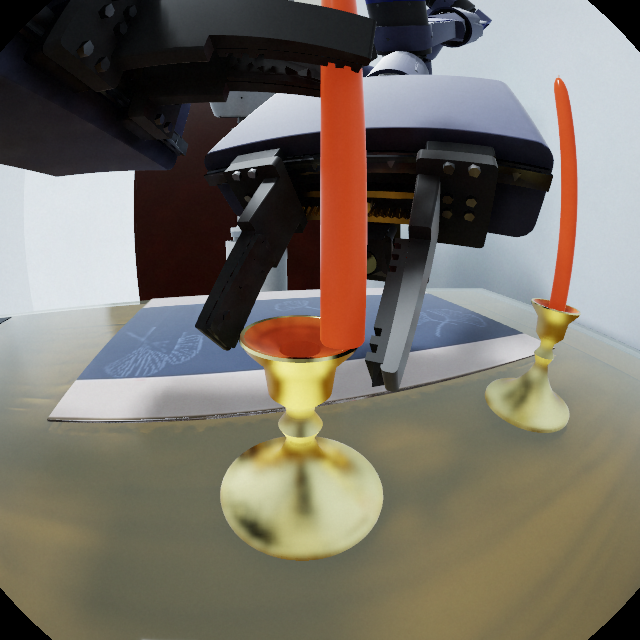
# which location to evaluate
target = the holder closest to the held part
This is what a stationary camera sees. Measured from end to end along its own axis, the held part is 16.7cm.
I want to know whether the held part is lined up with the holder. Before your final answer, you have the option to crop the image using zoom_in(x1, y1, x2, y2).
zoom_in(140, 130, 490, 480)
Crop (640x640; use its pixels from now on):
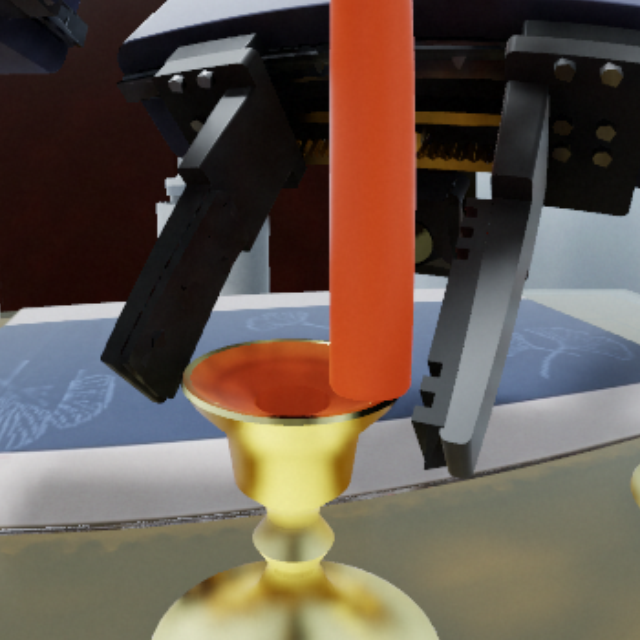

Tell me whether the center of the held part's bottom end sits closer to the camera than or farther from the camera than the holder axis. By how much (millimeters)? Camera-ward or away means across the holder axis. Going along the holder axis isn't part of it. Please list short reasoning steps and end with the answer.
Leading end at (370, 389), holder at (292, 370)
Gap along the axis ≈ 0.5 mm
Pushed straight in, it lands at (369, 392)
Its miss has a component of 19.4 px closer to the camera
Scale that way ≈ 2.48 px/mm
Offset = 19.4 / 2.48 = 7.8 mm
Final answer: 7.8 mm closer

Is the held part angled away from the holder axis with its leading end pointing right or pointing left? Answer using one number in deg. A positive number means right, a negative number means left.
2

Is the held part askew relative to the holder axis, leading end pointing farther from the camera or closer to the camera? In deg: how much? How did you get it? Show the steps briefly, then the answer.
If it were straight, the held part would be seen about 68° from end-on
It's seen about 72° from end-on
Its rear end leans 72 - 68 = 4° farther from the camera, so its leading end points closer to the camera
Final answer: 4° closer
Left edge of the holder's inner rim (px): (197, 367)
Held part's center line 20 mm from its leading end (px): (372, 247)
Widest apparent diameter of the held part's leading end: 81 px
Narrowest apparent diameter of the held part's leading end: 26 px
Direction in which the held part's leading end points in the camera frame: [0.00, 0.97, 0.24]
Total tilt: 5°
